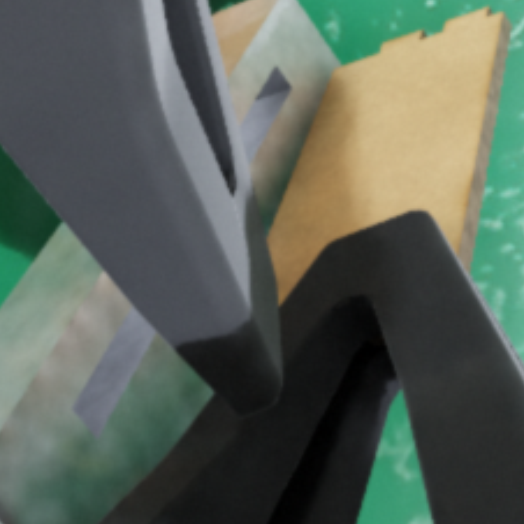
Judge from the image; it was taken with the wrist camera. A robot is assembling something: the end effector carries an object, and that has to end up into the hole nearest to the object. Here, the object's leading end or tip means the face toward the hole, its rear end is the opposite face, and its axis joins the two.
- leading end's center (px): (293, 190)

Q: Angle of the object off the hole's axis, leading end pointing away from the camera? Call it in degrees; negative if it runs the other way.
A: -4
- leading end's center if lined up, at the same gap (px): (215, 214)

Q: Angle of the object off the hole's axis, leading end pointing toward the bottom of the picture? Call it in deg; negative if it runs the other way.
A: 0

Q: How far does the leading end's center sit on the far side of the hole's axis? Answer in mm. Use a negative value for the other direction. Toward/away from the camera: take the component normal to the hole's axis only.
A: 17.4

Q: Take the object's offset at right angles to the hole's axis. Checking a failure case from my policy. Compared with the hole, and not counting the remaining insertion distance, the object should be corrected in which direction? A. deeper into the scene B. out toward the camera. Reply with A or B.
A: B

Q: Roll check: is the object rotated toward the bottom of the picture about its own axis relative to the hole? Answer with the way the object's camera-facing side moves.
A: yes

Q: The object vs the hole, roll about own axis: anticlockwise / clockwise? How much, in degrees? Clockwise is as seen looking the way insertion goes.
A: anticlockwise, 2 deg
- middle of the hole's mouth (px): (203, 217)
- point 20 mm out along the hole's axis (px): (322, 184)
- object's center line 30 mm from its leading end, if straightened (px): (472, 140)
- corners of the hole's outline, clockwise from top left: (276, 64), (292, 87), (97, 439), (71, 408)
